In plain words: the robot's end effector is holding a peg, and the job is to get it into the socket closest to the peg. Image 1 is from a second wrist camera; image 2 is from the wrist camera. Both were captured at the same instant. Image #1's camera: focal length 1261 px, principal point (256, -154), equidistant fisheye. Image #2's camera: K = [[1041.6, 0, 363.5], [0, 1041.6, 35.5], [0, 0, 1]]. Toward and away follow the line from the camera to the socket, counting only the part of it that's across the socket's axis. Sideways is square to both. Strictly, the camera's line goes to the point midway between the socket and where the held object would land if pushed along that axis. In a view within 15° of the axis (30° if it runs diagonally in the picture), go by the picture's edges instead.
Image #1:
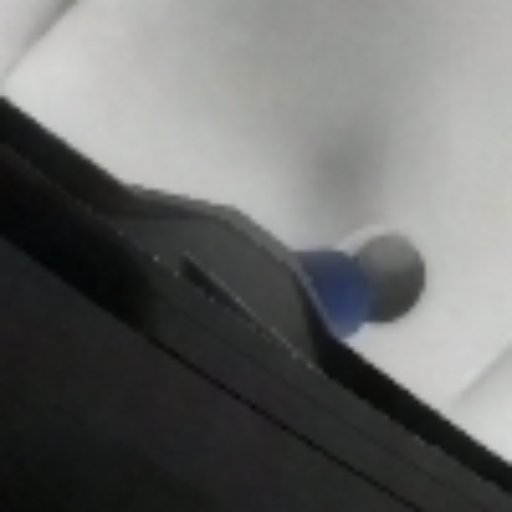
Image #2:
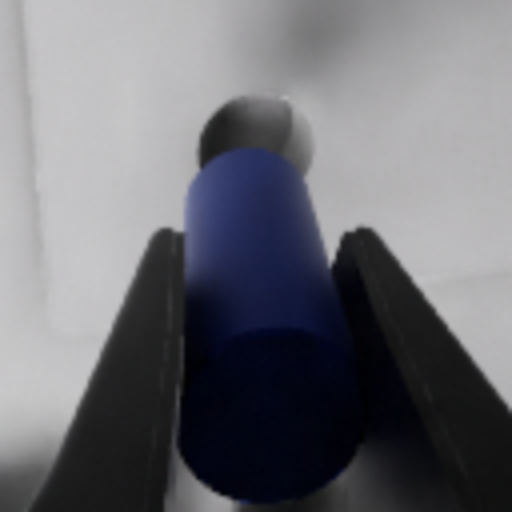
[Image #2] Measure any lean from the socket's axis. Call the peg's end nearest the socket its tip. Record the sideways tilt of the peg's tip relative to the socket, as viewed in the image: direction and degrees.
Right, 7°
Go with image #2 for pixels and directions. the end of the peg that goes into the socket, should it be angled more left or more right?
left
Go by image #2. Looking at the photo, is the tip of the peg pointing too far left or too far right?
It's pointing too far right.
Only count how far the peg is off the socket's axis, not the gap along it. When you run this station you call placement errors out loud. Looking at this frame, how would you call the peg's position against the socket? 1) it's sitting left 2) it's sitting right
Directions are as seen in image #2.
1
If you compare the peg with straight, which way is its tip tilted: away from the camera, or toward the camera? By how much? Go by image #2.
Away from the camera, 6 degrees
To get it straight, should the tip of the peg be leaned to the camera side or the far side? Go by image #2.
Lean it 6° to the camera side.
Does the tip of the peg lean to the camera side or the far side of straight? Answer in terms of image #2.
It leans to the far side, by 6°.
